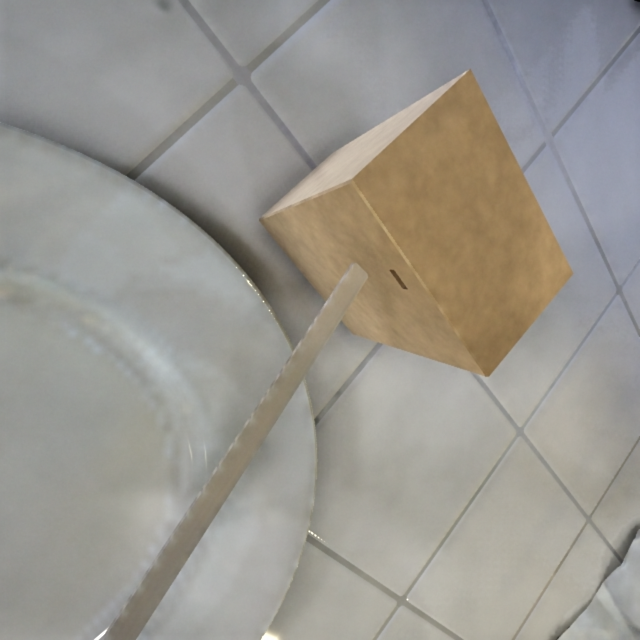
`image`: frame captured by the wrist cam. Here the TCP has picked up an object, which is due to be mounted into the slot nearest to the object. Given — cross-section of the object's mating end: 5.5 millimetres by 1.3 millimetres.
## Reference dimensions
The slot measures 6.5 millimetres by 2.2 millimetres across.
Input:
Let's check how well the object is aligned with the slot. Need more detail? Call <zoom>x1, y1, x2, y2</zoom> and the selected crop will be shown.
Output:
<zoom>250, 160, 450, 360</zoom>
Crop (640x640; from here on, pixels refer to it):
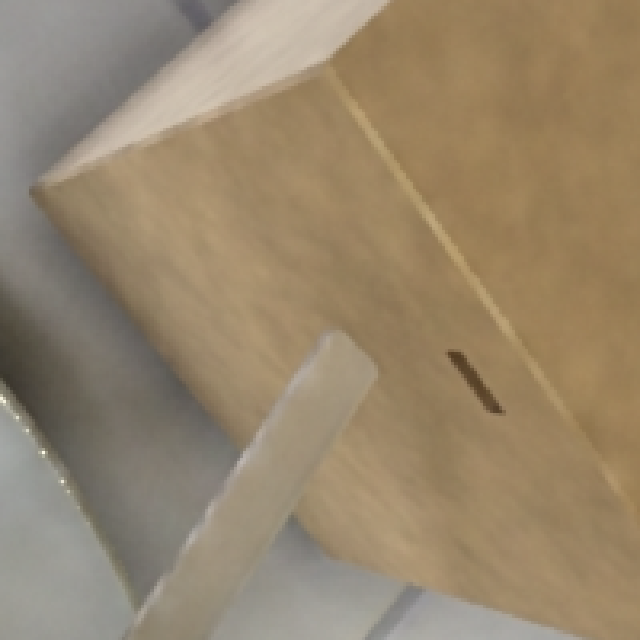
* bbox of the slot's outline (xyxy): [444, 350, 506, 414]
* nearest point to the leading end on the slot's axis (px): (425, 435)
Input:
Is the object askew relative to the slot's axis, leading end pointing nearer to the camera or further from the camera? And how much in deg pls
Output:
further, 6 degrees
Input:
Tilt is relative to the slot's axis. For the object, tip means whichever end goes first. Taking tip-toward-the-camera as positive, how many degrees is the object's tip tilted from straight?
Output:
-6 degrees
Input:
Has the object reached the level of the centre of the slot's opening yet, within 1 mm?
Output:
no
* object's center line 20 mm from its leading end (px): (209, 568)
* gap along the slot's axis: 5.9 mm
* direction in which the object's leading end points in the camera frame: [0.53, -0.79, 0.31]
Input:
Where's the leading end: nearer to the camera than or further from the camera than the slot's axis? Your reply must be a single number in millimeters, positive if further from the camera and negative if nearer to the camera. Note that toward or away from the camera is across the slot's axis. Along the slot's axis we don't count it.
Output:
-2.7
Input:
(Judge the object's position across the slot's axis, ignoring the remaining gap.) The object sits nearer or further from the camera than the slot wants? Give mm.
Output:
Nearer, 2.7 mm.
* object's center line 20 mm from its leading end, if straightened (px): (165, 539)
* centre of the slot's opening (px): (475, 382)
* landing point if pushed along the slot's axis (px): (407, 296)
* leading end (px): (354, 349)
